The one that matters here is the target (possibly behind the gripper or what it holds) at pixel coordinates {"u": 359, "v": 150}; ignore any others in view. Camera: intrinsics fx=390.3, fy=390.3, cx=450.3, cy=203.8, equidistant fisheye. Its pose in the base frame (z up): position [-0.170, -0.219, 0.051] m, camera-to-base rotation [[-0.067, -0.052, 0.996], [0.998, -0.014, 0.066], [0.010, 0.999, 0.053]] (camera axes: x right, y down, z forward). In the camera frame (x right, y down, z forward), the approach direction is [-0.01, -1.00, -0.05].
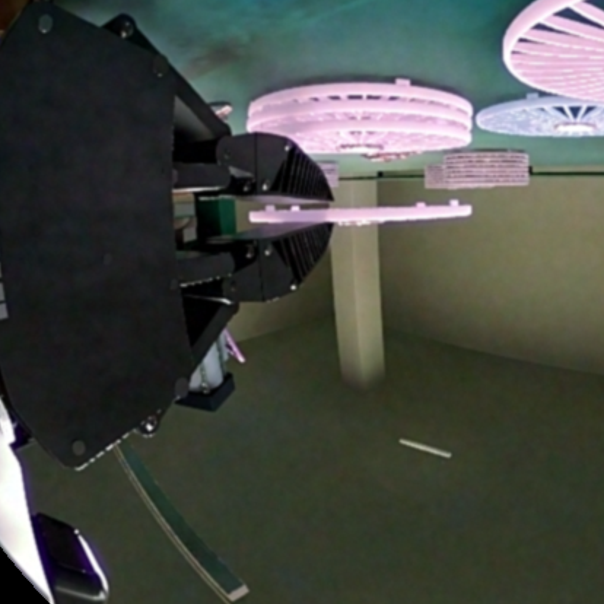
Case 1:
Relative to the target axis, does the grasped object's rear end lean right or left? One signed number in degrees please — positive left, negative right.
0
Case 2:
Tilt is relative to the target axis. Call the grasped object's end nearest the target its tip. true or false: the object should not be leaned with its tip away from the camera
true
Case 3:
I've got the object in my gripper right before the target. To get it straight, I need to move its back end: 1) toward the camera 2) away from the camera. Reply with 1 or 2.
2
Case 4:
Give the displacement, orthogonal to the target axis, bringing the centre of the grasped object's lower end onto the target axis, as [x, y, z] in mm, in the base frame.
[-0.4, 0.3, 0.0]
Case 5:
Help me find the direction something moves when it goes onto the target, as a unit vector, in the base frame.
[0.00, 0.00, -1.00]
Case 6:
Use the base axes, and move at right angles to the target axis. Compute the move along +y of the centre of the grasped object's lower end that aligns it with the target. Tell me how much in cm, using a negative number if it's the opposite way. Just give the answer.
0.0
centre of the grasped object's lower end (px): (360, 203)
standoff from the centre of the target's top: 3.4 cm
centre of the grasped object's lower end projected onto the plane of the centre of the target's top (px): (359, 150)
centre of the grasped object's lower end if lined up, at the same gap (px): (360, 203)
